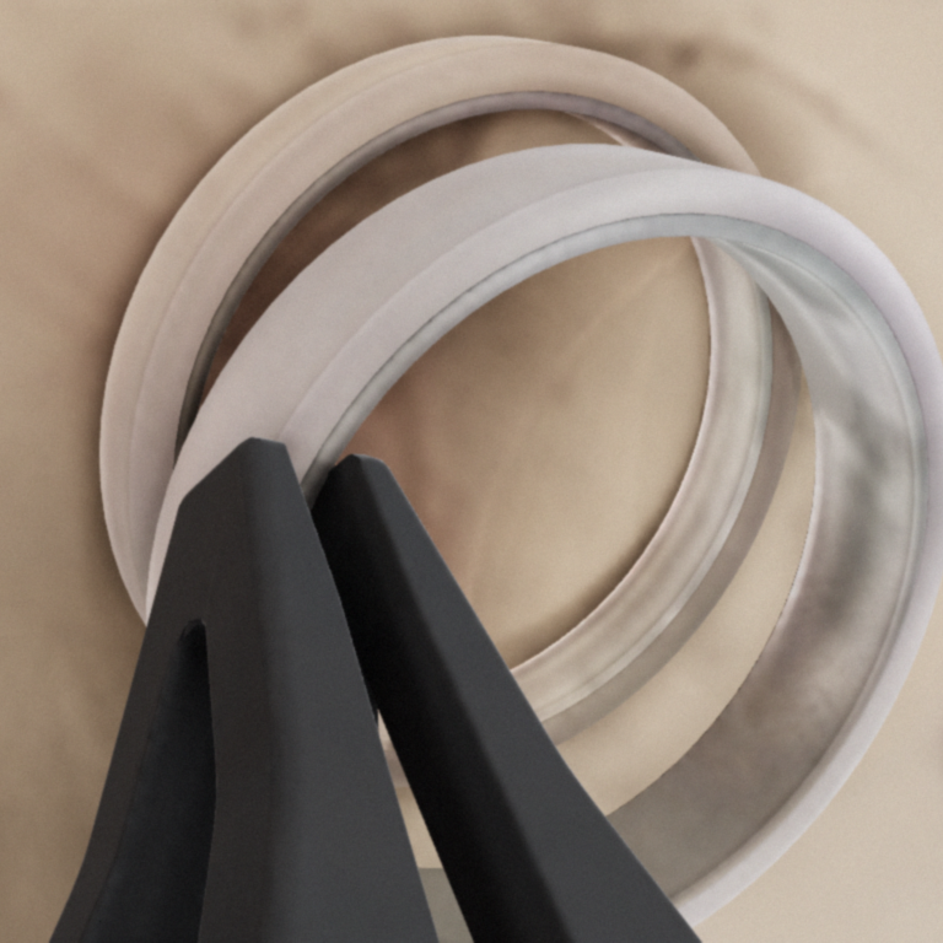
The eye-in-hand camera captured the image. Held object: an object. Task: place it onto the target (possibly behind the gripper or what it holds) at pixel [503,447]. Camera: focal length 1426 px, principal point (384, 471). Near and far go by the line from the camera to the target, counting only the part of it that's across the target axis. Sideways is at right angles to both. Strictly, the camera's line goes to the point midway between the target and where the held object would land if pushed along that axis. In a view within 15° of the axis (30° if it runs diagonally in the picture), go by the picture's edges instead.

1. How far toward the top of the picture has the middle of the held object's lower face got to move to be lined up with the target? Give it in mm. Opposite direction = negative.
+8.2
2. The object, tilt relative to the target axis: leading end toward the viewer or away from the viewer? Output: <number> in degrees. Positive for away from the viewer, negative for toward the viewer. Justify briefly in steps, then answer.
If it were straight, the object would be seen about 42° from end-on
It's seen about 41° from end-on
Its tail end leans 42 - 41 = 1° toward the viewer, so its leading end points away from the viewer
So: +1
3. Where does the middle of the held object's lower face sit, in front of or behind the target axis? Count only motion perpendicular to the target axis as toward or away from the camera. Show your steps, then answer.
Leading end at (540, 559), target at (503, 447)
Gap along the axis ≈ 4.4 mm
Pushed straight on, it lands at (519, 544)
Its miss has a component of 67.5 px away from the viewer
Scale that way ≈ 6.84 px/mm
Offset = 67.5 / 6.84 = 9.9 mm
So: behind
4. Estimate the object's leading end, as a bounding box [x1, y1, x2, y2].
[144, 143, 853, 912]
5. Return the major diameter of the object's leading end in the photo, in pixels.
829 px
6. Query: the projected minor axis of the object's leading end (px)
635 px
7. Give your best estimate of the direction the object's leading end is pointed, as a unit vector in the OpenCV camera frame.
[-0.45, -0.33, 0.83]
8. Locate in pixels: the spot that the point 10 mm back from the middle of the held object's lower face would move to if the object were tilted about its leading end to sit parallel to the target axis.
(590, 595)
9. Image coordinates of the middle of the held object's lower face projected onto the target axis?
(524, 460)
